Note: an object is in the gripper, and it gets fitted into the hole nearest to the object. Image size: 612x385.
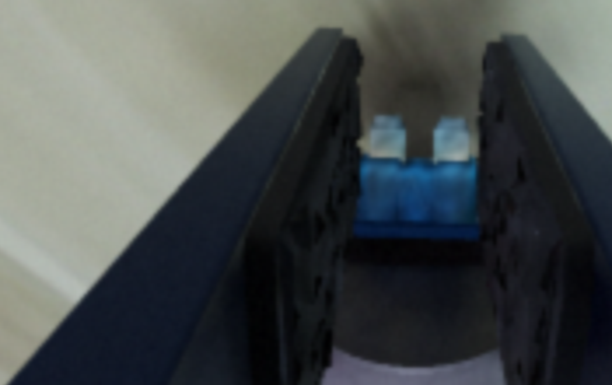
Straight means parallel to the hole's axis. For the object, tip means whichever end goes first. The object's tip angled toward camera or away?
toward
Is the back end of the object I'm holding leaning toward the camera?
No.
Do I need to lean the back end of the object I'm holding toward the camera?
Yes.
